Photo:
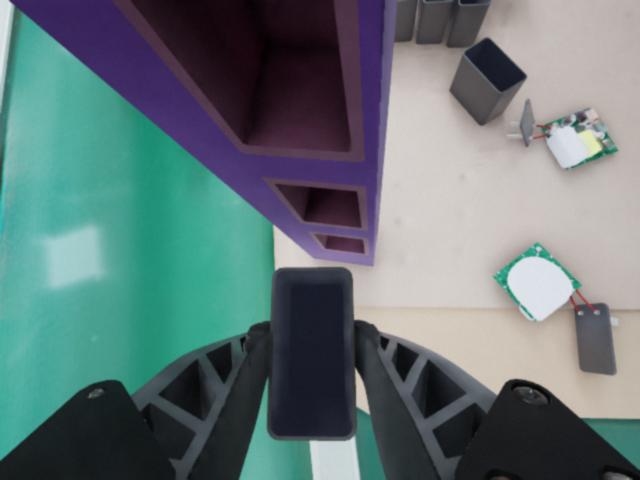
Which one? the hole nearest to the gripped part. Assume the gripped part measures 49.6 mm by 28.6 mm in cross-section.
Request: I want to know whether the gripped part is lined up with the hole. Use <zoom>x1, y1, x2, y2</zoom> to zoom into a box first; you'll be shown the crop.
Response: <zoom>130, 60, 480, 410</zoom>
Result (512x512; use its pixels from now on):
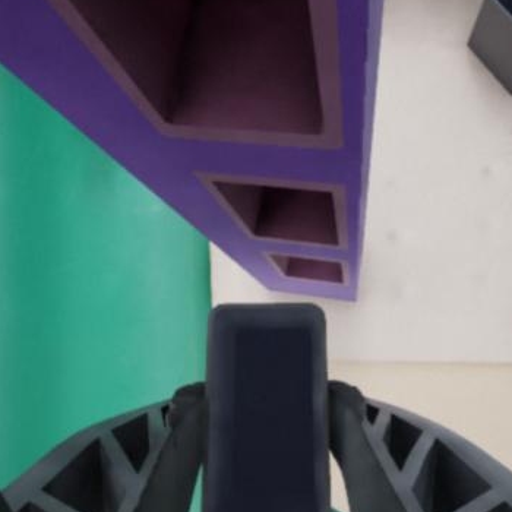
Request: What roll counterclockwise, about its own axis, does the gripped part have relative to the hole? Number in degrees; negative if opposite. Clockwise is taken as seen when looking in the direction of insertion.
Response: -8
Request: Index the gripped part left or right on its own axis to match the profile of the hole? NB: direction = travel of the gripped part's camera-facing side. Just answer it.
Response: left
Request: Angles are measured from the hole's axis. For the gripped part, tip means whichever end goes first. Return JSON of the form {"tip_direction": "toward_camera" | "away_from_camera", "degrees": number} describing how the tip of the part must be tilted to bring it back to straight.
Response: {"tip_direction": "toward_camera", "degrees": 3}
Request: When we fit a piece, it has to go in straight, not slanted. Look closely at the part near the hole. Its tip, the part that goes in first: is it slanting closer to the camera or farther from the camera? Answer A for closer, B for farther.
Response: B
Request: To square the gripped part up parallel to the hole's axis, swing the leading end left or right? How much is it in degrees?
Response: right, 9°
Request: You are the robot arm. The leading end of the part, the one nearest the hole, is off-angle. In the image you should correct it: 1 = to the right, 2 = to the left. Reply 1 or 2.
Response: 1
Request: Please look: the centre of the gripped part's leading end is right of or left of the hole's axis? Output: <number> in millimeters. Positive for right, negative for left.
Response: 0
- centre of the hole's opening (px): (285, 218)
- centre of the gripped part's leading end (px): (270, 315)
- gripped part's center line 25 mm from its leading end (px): (270, 404)
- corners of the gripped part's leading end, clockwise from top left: (211, 303), (321, 302), (311, 324), (235, 325)
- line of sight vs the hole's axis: 74°
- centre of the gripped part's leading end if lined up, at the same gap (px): (269, 314)
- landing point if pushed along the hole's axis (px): (286, 221)
